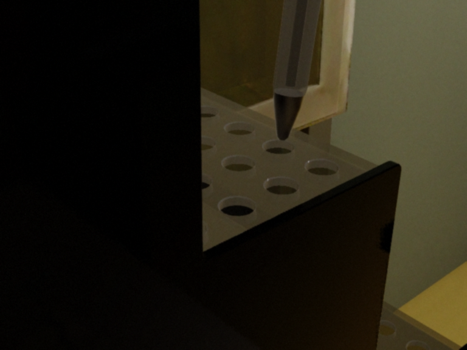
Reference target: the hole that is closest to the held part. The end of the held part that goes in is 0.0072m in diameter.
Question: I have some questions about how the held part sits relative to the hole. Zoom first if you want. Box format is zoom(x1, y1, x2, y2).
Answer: zoom(170, 30, 360, 220)
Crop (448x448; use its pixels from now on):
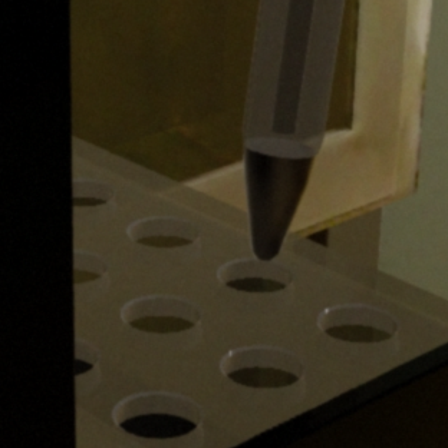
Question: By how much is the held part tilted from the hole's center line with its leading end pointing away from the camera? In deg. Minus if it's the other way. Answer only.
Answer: -8
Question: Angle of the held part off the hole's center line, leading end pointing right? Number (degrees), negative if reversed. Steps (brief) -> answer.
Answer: Leading end at [264, 258]
20 mm back along its center line: [286, 109]
If it were straight, that would be at [268, 114]
The difference has a component of 17.4 px right
At about 7.98 px/mm, that's 17.4 / 7.98 = 2.2 mm
Its tail end leans asin(2.2 / 20) = 6° that way, so its leading end points left
=> -6
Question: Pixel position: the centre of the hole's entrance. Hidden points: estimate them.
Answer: [263, 366]
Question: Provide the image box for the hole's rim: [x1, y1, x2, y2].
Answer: [223, 347, 303, 387]
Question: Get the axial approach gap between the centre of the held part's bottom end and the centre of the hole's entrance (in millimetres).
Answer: 16.2
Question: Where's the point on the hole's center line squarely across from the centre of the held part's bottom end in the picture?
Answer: [266, 259]
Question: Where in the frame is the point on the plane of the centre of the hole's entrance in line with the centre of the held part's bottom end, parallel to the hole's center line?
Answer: [260, 365]
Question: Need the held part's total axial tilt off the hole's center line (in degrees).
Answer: 10
